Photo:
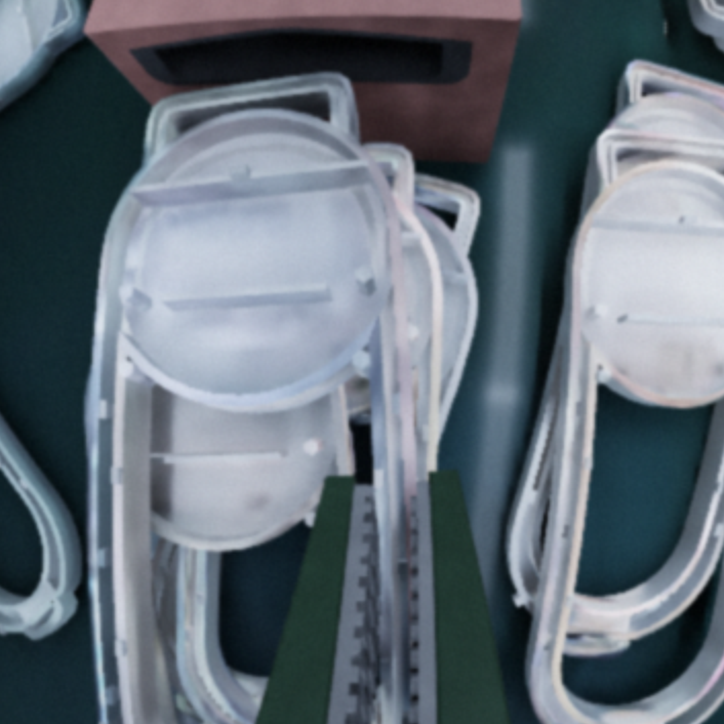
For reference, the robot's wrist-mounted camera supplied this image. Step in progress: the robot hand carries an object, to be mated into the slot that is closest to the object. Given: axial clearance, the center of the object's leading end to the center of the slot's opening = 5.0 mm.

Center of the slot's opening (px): (294, 57)
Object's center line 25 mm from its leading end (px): (249, 188)
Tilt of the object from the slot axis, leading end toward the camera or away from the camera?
Away
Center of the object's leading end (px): (252, 95)
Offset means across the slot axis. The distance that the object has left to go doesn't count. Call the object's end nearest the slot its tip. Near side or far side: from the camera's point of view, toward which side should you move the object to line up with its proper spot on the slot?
Near side
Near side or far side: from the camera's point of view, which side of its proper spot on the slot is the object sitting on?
Far side
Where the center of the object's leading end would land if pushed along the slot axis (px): (255, 77)
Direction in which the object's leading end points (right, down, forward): [-0.03, -0.93, 0.37]
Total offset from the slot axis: 14.6 mm
